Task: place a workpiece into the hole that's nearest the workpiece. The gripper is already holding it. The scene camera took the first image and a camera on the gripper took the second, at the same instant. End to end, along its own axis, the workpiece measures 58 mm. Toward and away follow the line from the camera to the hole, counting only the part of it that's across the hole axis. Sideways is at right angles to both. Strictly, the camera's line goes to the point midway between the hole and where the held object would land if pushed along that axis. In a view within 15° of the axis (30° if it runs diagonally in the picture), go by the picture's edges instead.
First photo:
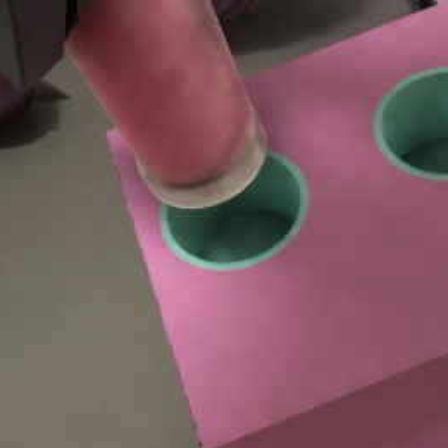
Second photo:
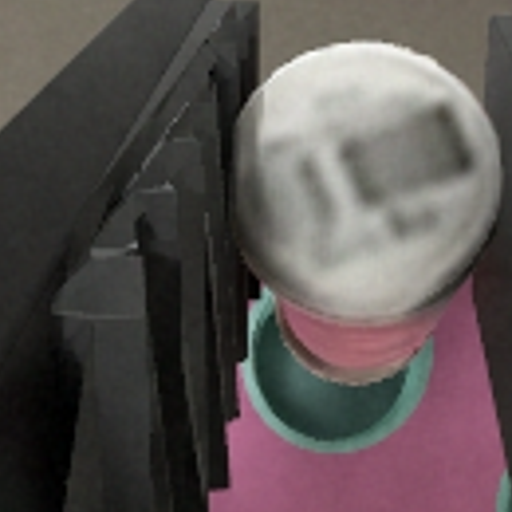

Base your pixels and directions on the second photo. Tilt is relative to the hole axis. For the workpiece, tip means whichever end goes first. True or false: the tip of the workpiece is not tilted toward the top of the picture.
True
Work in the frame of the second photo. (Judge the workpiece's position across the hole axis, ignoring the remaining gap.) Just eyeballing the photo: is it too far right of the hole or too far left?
It's too far right.
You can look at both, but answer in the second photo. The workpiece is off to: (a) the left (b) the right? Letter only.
b
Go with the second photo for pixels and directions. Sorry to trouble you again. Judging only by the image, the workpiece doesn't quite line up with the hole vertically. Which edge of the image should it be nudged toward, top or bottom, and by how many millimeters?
Bottom, 5.8 mm
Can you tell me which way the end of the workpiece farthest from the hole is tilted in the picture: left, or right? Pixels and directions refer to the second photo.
Left
